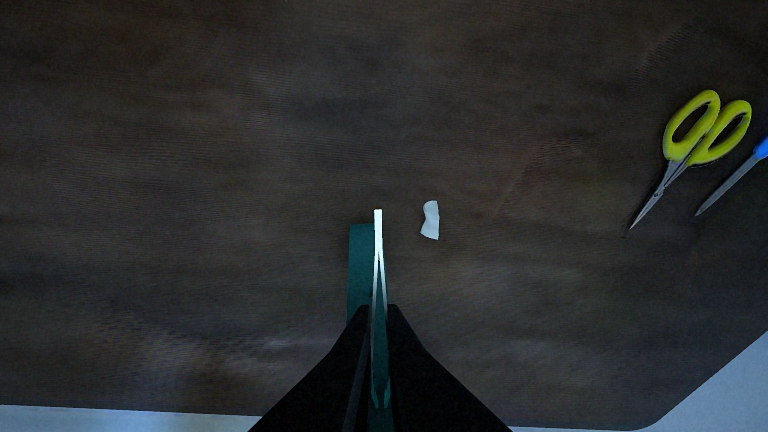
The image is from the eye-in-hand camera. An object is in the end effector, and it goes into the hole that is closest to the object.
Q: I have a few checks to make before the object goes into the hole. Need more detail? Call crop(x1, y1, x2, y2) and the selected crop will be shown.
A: crop(320, 302, 450, 432)
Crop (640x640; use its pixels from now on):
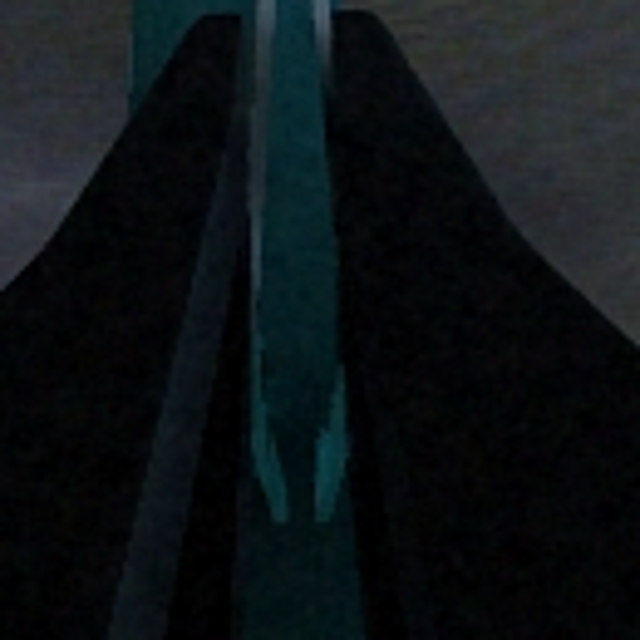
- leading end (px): [301, 506]
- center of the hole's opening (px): [262, 427]
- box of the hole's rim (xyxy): [202, 375, 325, 482]
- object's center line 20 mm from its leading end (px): [297, 322]
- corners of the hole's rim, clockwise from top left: [202, 382], [318, 375], [325, 474], [202, 482]
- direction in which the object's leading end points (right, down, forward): [0.01, 0.91, 0.42]
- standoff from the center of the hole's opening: 7.5 mm
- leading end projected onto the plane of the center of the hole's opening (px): [301, 555]
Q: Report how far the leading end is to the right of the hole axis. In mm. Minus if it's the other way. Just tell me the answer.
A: 3.1
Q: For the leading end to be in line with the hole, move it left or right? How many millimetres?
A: 3.1 mm left
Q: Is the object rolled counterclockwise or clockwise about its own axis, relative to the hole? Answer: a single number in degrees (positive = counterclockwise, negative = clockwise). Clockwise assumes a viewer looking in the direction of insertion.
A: -2
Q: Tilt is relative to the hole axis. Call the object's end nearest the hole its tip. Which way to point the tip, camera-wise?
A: Away from the camera.
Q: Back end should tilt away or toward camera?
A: toward
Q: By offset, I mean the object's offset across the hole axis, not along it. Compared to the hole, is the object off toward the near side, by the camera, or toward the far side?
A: Toward the near side, 10.5 mm.
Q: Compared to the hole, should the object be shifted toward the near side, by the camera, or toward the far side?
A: Toward the far side, 10.5 mm.
